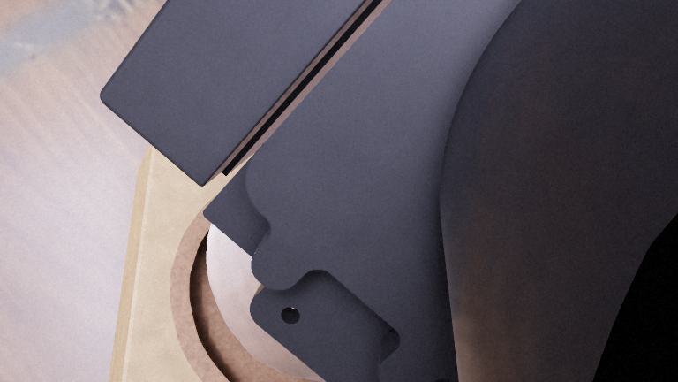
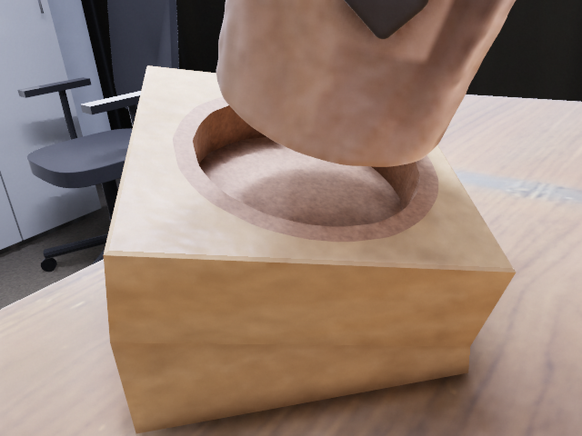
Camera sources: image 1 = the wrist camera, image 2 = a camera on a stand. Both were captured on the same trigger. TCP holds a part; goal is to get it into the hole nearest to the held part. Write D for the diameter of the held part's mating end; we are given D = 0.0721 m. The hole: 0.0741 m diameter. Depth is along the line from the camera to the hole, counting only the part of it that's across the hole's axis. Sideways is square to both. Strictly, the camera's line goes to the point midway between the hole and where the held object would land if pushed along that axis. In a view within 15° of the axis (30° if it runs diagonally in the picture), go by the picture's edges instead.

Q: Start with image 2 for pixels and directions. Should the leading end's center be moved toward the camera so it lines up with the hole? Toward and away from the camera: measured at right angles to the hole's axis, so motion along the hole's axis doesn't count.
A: yes
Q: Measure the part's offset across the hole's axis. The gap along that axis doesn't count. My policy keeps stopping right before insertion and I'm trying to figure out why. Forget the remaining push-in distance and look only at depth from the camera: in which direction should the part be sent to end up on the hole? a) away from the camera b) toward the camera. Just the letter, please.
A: b
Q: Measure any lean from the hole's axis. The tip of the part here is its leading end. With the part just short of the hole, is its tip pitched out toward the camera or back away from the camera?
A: Back away from the camera
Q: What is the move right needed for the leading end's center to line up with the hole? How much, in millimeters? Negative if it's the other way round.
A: -3
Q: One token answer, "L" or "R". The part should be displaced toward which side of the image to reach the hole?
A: L
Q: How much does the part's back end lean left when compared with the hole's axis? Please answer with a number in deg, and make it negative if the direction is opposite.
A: -5
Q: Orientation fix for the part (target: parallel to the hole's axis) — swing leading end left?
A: no
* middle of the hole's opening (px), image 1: (296, 292)
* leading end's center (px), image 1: (311, 266)
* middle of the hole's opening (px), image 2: (308, 152)
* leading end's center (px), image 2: (330, 96)
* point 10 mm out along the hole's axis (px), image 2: (314, 125)
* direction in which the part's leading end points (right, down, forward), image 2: [-0.24, 0.71, 0.67]
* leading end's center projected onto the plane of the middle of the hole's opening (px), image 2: (318, 148)
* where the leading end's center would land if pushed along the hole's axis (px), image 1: (288, 280)
